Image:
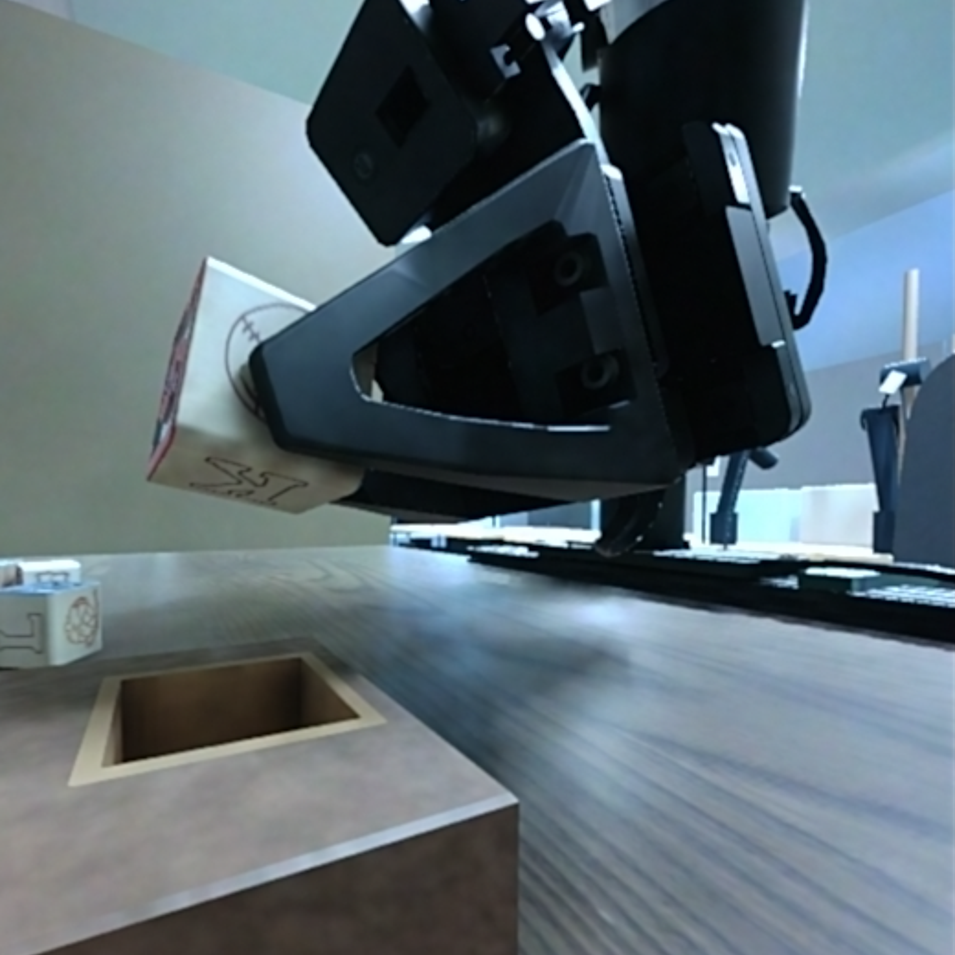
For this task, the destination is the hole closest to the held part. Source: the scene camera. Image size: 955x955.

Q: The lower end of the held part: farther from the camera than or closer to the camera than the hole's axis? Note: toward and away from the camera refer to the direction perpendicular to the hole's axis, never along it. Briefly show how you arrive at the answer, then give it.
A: Lower end at (246, 487), hole at (228, 697)
Gap along the axis ≈ 33.2 mm
Pushed straight in, it lands at (249, 674)
Its miss has a component of 20.3 px farther from the camera
Scale that way ≈ 2.07 px/mm
Offset = 20.3 / 2.07 = 9.8 mm
=> farther
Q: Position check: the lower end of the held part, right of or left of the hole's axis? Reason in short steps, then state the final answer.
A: Lower end at (246, 487), hole at (228, 697)
Gap along the axis ≈ 33.2 mm
Pushed straight in, it lands at (249, 674)
Its miss has a component of 20.7 px right
Scale that way ≈ 6.25 px/mm
Offset = 20.7 / 6.25 = 3.3 mm
=> right
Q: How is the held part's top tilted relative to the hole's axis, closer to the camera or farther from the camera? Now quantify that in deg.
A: farther, 12 deg
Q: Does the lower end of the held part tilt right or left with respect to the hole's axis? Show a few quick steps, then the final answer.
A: Lower end at (246, 487)
30 mm back along its center line: (270, 335)
If it were straight, that would be at (244, 313)
The difference has a component of 27.5 px right
At about 5.7 px/mm, that's 27.5 / 5.7 = 4.8 mm
Its top leans asin(4.8 / 30) = 9° that way, so its lower end points left
=> left
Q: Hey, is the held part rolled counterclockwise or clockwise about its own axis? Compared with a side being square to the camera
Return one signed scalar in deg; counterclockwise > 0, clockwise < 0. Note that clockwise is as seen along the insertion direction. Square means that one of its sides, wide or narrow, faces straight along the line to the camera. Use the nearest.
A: 15
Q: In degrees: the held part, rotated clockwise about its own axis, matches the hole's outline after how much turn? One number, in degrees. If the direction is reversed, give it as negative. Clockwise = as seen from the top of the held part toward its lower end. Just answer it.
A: 7
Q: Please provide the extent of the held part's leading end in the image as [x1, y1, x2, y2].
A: [143, 439, 362, 517]
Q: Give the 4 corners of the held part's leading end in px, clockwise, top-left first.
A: (169, 439), (362, 490), (294, 517), (143, 484)
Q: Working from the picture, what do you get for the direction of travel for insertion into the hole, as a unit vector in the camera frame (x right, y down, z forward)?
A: [0.00, 1.00, 0.03]
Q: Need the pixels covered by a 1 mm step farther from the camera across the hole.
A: 2.4
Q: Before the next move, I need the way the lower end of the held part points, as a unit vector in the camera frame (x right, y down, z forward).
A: [-0.10, 0.97, -0.21]
